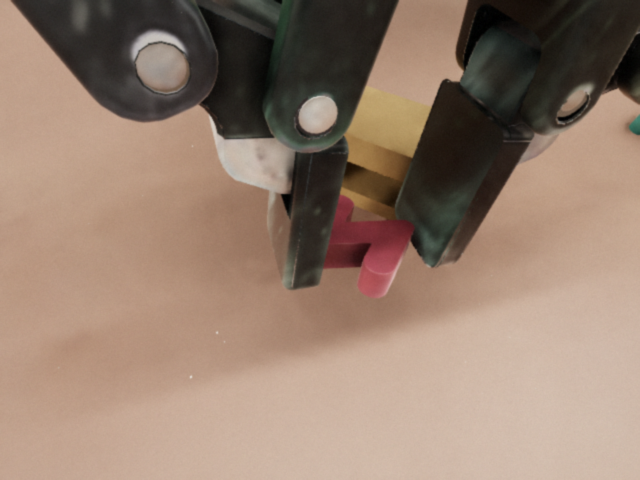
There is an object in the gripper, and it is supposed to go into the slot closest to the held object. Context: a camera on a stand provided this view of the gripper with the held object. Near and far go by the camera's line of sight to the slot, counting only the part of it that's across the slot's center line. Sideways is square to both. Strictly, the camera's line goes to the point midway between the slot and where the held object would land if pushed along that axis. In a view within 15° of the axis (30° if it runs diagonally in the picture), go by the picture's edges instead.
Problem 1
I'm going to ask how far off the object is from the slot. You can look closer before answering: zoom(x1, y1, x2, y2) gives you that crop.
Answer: zoom(270, 110, 450, 290)
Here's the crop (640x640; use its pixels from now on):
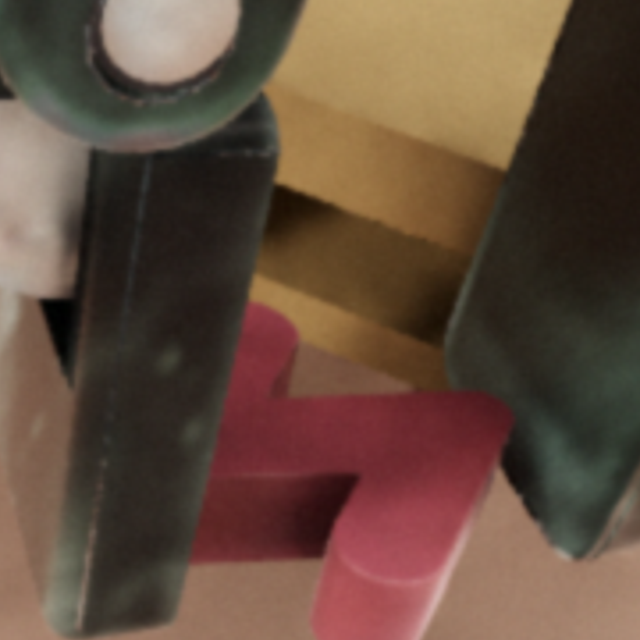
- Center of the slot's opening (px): [359, 266]
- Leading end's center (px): [358, 385]
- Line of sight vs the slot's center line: 38°
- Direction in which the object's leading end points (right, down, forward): [0.42, -0.57, 0.70]
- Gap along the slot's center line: 11.0 mm
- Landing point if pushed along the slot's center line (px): [408, 309]
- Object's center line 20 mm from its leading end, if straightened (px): [246, 555]
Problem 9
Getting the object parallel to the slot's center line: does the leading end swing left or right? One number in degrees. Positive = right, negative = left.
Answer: 1
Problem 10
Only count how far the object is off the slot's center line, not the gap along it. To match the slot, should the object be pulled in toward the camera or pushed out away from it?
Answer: Pulled in
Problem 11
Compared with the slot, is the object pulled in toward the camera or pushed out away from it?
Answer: Pushed out
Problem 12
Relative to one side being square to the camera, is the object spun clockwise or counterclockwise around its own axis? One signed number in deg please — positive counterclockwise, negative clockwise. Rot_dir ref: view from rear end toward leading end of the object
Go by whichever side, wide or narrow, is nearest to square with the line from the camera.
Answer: 14
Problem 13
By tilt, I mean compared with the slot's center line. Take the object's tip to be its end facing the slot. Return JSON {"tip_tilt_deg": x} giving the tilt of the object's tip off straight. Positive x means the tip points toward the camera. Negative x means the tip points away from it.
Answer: {"tip_tilt_deg": -3}
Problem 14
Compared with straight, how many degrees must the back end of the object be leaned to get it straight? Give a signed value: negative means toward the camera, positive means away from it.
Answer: +3°
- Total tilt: 3°
